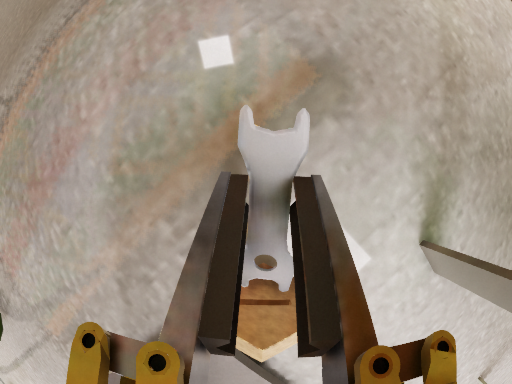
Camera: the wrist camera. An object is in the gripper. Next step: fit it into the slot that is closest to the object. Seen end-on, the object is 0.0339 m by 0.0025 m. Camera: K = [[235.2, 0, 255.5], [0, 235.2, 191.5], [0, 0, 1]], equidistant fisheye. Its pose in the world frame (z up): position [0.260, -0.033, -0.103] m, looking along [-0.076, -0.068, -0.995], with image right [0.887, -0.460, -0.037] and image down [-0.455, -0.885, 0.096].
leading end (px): (263, 288)
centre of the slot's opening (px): (263, 302)
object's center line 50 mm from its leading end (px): (268, 224)
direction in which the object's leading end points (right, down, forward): [-0.03, 0.89, 0.46]
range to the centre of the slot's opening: 14.9 cm
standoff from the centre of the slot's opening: 3 mm
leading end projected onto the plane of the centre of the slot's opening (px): (263, 291)
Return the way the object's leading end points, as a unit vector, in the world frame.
[-0.46, -0.80, -0.37]
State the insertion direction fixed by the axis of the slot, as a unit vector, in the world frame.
[-0.42, -0.76, -0.50]
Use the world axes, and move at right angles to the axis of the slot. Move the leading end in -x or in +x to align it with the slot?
-x
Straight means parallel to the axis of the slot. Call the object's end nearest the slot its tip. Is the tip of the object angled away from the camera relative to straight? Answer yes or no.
no
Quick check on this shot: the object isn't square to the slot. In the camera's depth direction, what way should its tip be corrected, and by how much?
Away from the camera, 8°
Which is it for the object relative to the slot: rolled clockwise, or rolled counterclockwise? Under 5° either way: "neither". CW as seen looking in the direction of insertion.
clockwise
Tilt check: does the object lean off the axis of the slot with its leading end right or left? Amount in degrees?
left, 1°
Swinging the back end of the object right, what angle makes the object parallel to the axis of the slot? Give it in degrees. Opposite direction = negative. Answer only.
-1
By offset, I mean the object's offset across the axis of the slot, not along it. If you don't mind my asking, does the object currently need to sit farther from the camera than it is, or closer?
closer
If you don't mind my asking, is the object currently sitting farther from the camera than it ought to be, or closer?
farther
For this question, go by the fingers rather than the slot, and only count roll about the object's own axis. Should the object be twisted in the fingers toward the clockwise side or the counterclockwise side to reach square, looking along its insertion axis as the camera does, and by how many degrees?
the counterclockwise side, 6 degrees
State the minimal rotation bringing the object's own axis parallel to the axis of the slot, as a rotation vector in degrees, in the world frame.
[7, -4, 1]
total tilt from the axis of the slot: 8°
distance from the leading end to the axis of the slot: 8 mm
